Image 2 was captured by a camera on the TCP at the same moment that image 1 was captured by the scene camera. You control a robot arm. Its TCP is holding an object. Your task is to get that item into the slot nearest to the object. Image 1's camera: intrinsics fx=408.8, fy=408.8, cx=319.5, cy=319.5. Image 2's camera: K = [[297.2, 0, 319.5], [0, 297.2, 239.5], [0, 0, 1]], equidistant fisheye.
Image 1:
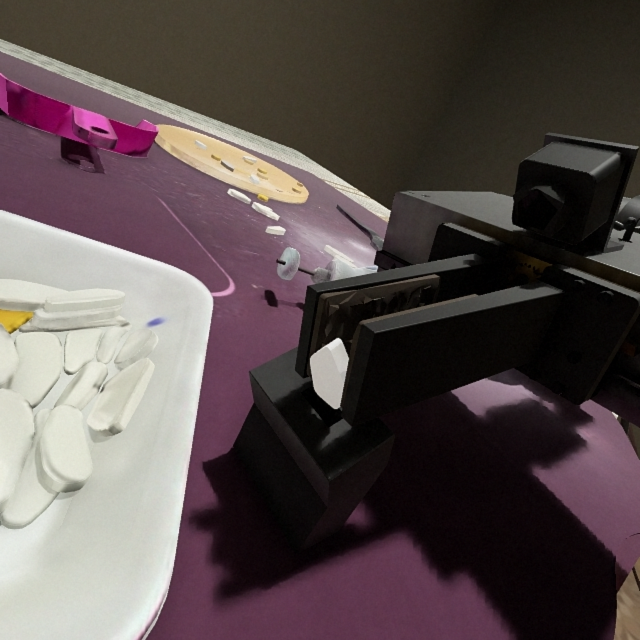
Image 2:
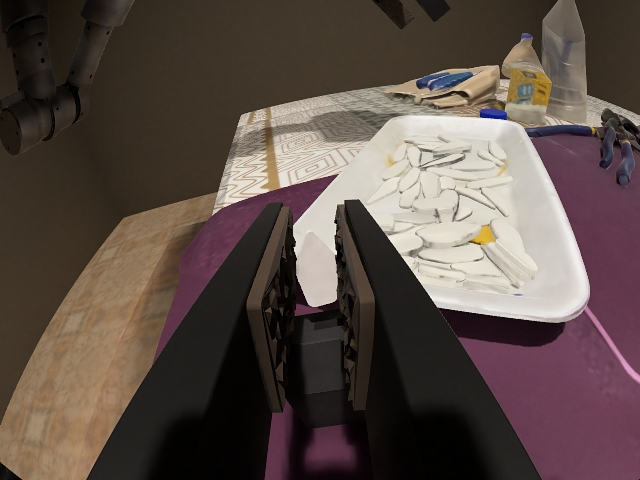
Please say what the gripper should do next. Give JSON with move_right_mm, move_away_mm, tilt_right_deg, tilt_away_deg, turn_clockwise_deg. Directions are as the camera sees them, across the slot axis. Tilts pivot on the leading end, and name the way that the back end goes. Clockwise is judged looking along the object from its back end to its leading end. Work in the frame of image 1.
{"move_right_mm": -2.2, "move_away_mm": 2.4, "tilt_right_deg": 1, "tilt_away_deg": -2, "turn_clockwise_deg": 10}
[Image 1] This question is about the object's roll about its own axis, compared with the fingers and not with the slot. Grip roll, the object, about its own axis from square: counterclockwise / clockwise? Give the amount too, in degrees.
Counterclockwise, 9°
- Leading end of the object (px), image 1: [331, 397]
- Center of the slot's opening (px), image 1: [322, 404]
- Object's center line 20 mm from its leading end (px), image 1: [332, 346]
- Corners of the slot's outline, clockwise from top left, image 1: [300, 392], [317, 382], [346, 416], [328, 427]
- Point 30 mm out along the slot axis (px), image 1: [325, 331]
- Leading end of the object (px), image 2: [322, 303]
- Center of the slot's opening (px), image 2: [337, 322]
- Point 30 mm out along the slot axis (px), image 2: [318, 222]
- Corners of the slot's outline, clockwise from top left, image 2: [314, 322], [359, 314], [362, 321], [313, 330]
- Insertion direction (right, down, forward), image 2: [0.19, 0.98, 0.11]
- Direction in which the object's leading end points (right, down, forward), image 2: [0.16, 0.98, 0.13]
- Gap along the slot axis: 6.9 mm
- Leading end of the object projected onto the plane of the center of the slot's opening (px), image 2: [326, 324]
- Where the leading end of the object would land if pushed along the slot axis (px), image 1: [330, 411]
